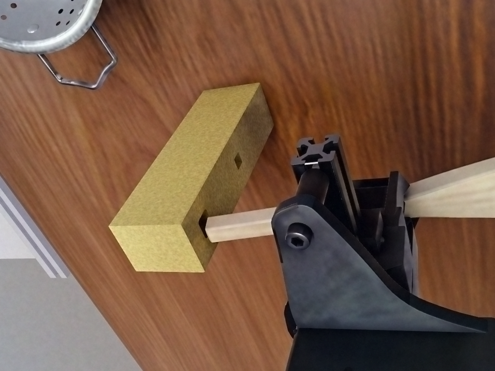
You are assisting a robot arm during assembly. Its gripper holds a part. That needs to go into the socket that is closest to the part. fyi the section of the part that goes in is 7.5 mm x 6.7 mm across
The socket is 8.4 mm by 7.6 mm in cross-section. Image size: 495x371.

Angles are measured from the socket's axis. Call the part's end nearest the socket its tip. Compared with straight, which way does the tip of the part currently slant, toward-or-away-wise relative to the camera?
Toward the camera

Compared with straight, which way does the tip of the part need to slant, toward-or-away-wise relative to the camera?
Away from the camera

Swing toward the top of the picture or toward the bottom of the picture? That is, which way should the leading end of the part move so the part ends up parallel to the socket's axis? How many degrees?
Up, 6 degrees

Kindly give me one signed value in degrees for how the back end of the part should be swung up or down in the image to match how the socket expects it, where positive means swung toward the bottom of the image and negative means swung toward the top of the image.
+6°

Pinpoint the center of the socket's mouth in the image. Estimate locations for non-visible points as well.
(205, 223)

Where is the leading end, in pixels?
(208, 230)

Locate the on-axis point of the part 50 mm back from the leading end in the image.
(348, 212)

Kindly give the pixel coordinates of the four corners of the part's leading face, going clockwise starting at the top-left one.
(206, 216), (213, 230), (210, 243), (202, 229)

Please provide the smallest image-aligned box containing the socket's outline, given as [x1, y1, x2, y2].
[197, 208, 213, 239]

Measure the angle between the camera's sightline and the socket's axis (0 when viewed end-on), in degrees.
60 degrees

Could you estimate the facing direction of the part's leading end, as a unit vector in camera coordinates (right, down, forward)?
[-0.94, 0.14, 0.30]

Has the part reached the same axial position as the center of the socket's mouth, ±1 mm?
Yes

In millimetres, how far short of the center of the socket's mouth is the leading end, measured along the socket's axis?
0.8 mm

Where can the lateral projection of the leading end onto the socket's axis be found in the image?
(207, 223)

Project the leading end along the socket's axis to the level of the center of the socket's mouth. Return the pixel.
(206, 230)

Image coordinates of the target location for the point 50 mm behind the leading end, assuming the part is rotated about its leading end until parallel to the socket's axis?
(345, 227)
